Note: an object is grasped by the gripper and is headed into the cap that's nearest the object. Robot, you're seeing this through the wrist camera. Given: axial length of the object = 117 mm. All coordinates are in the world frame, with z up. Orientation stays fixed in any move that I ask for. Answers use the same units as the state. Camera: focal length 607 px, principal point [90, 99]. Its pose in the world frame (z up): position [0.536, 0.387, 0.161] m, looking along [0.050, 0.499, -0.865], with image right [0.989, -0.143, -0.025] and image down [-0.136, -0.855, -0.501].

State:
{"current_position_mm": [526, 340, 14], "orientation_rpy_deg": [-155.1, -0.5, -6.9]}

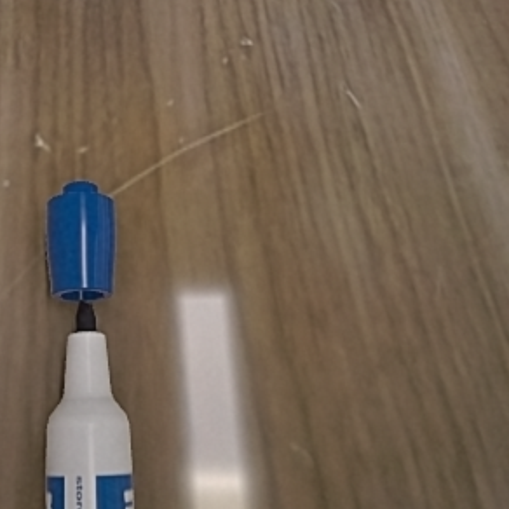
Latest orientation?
[-155.1, -0.5, -6.9]
